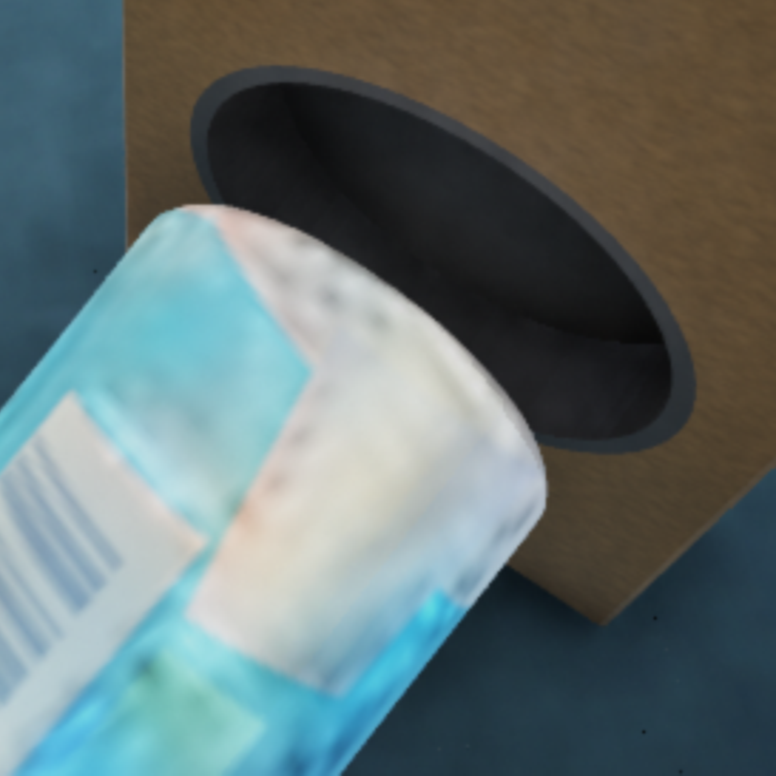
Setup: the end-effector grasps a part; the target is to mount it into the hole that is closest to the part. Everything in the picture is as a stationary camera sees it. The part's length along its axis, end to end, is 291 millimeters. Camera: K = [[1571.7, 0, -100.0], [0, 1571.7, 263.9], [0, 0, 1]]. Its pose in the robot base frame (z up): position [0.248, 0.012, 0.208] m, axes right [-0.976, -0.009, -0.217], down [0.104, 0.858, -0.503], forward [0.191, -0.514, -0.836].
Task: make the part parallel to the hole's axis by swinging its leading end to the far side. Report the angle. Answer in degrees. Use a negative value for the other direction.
3.7

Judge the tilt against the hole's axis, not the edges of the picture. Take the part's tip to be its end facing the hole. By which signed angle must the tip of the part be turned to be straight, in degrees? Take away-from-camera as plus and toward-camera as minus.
+3.7°

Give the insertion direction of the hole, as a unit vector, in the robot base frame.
[-0.65, -0.76, 0.00]

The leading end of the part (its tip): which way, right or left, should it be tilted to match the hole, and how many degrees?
Left, 1.6°

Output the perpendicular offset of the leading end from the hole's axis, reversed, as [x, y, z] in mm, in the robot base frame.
[-0.5, 0.4, -0.1]

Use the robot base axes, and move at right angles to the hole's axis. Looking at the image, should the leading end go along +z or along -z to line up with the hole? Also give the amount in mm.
0 mm
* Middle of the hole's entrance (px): [419, 268]
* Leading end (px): [348, 351]
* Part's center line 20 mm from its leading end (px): [225, 502]
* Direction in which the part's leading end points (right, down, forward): [0.66, -0.73, 0.20]
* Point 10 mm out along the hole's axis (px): [365, 340]
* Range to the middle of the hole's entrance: 16.9 cm

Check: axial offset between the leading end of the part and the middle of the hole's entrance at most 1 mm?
No
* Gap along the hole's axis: 12 mm
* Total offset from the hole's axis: 1 mm
